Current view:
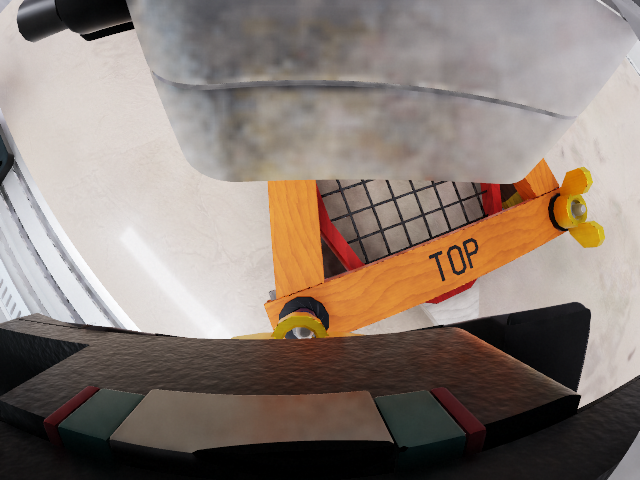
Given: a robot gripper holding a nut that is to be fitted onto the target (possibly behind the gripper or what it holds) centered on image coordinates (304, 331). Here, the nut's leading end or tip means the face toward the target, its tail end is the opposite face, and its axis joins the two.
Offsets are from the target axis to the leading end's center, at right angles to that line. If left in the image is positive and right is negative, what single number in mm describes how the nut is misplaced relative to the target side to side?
+2.1 mm
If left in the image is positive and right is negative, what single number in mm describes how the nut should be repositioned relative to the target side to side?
-2.1 mm
